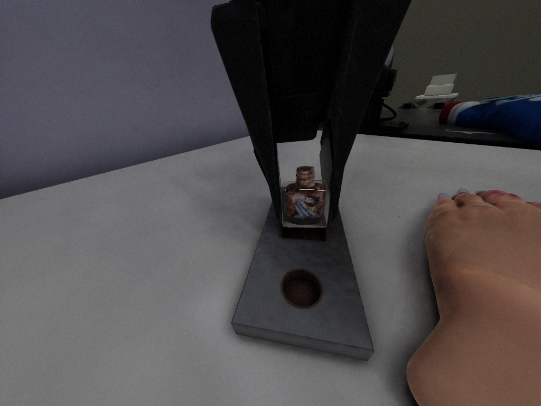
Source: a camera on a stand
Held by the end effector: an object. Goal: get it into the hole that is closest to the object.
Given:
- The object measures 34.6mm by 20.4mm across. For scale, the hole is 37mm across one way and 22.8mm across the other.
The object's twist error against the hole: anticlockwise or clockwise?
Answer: The twist error is anticlockwise.
